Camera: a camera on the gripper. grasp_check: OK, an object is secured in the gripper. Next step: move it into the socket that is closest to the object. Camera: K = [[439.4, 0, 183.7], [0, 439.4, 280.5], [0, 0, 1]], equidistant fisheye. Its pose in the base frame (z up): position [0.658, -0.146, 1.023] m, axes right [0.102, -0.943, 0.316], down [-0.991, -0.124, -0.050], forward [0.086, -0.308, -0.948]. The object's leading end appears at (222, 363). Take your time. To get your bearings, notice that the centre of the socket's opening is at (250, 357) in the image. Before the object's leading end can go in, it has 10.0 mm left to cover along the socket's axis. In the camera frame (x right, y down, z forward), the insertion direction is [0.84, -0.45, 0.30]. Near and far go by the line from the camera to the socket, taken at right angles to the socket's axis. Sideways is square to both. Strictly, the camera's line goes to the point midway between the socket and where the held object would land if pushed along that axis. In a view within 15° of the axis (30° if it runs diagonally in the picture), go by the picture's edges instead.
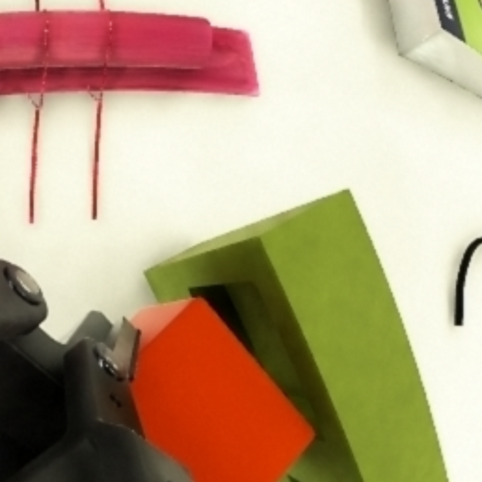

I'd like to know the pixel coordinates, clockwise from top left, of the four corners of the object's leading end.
(144, 305), (202, 293), (320, 434), (235, 407)
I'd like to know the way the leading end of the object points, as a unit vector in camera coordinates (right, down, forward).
[0.69, -0.65, 0.33]
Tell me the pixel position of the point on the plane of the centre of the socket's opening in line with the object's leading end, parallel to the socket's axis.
(250, 346)
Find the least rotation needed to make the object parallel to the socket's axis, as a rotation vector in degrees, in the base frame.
[-3, -2, -14]
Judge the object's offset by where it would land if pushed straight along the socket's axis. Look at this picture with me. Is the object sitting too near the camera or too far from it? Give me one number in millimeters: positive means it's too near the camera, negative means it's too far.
+5 mm
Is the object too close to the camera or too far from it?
Too close
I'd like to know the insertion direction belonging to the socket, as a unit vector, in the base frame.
[0.56, -0.83, 0.00]
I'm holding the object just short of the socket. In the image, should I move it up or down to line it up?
down
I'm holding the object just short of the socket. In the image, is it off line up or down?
up
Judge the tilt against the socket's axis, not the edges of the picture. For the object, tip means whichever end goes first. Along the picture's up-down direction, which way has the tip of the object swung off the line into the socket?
Upward
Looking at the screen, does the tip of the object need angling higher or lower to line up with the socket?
Lower
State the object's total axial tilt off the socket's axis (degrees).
14 degrees
